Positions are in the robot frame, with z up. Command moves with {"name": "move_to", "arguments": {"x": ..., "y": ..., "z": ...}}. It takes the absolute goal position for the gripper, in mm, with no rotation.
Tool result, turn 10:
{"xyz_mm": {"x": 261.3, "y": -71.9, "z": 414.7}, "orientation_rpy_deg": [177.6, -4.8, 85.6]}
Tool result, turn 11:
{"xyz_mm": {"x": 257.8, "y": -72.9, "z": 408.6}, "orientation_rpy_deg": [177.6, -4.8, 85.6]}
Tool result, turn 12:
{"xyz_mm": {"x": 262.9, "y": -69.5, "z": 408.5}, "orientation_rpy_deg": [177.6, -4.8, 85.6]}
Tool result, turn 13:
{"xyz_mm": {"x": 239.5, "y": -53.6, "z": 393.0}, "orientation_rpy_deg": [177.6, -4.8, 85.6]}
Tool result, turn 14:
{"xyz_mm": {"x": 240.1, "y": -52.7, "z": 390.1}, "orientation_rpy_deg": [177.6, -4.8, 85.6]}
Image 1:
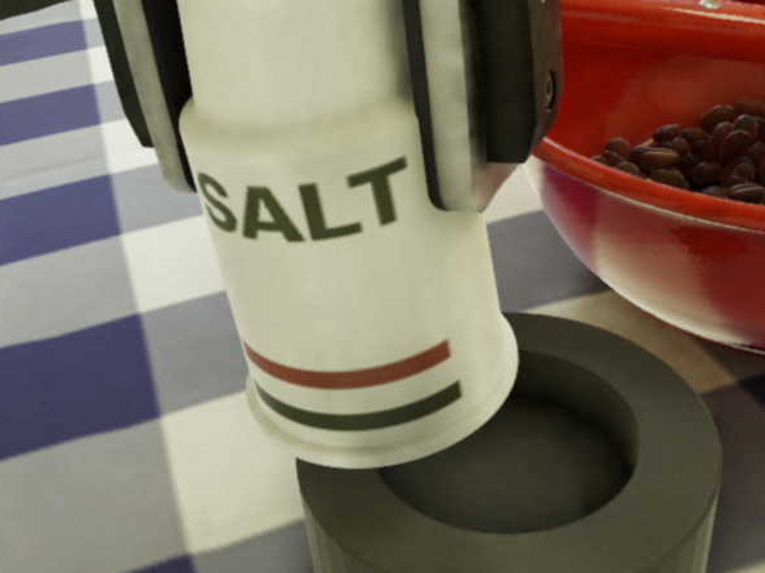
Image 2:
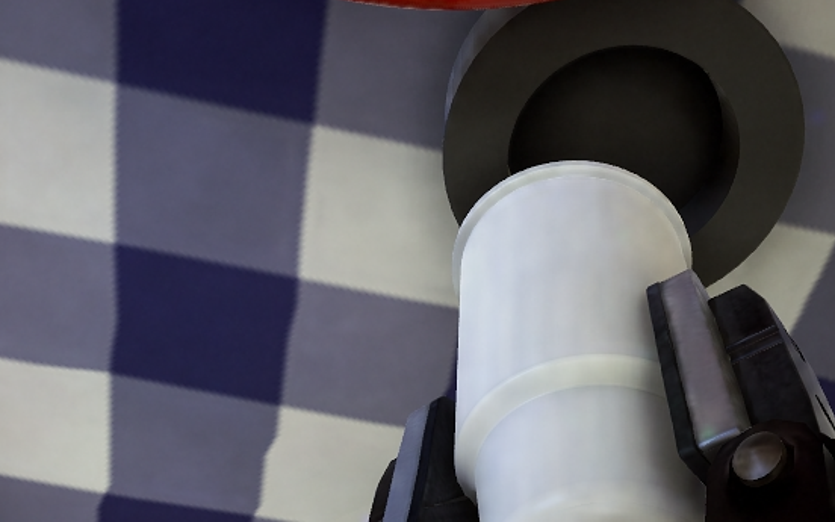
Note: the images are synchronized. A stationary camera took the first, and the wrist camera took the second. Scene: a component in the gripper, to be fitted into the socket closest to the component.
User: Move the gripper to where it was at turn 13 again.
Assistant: {"name": "move_to", "arguments": {"x": 239.5, "y": -53.6, "z": 393.0}}
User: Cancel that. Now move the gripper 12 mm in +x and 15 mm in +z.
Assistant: {"name": "move_to", "arguments": {"x": 252.1, "y": -52.7, "z": 405.1}}
